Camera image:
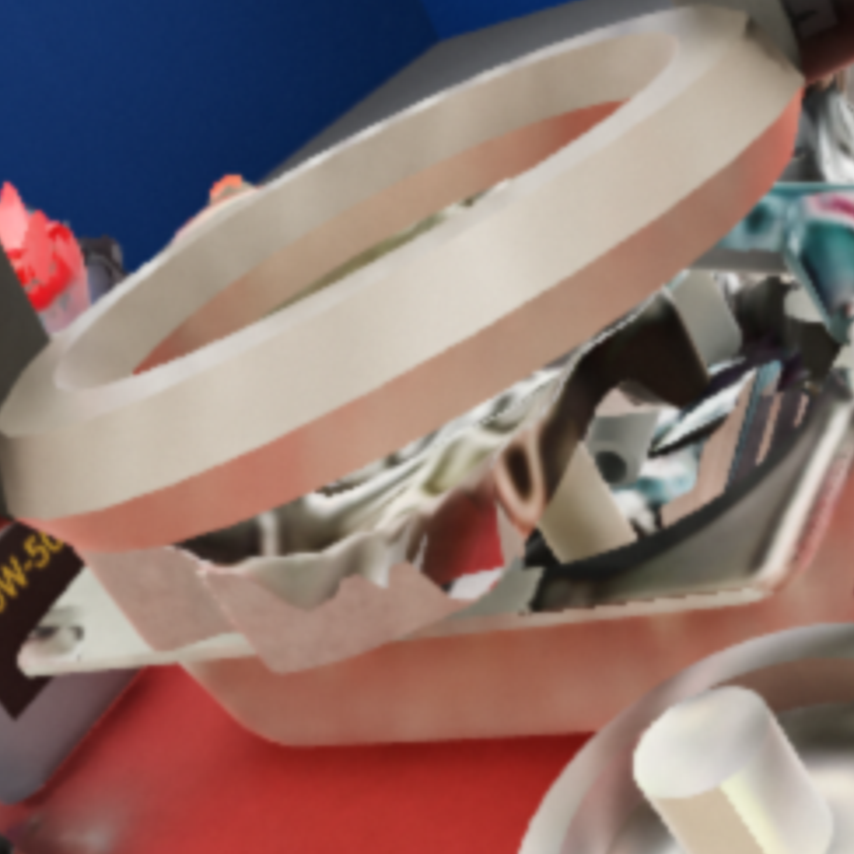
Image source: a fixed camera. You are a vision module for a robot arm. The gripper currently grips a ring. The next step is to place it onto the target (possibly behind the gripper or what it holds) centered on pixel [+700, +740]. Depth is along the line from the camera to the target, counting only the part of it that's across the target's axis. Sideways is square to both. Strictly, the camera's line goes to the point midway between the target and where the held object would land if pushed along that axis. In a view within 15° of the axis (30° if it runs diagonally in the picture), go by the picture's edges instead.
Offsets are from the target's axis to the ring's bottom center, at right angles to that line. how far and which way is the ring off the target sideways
1 mm left

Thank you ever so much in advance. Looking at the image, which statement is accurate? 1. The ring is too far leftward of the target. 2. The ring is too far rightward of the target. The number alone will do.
1

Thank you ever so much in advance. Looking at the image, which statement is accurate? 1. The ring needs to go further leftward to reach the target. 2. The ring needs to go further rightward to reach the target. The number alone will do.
2

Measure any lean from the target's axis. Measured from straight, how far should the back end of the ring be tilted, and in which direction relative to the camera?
4.3°, toward the camera

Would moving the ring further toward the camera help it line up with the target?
Yes

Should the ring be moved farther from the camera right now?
No

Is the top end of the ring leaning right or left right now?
Right

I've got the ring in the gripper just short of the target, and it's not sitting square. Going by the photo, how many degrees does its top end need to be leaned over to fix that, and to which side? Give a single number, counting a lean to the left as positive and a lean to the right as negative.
1.9°

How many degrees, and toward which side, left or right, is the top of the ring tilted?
1.9 degrees, right
